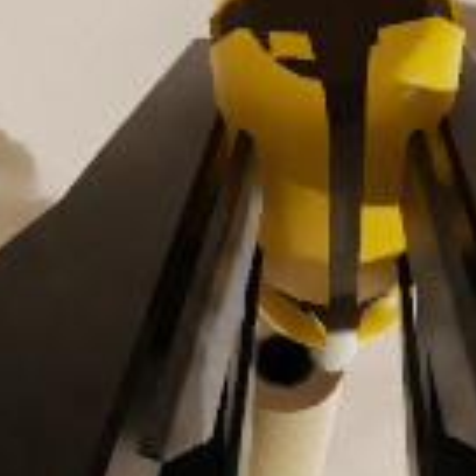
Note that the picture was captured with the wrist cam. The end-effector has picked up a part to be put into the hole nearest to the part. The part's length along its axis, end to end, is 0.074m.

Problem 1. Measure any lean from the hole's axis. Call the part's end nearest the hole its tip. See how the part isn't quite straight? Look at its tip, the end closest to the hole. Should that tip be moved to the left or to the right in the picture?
Left
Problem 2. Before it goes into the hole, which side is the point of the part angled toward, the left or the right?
It's angled toward the right.
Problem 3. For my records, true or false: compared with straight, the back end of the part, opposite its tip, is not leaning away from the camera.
True
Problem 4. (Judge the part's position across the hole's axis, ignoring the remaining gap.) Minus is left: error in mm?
5.5 mm
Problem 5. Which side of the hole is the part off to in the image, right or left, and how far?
Right, 5.5 mm
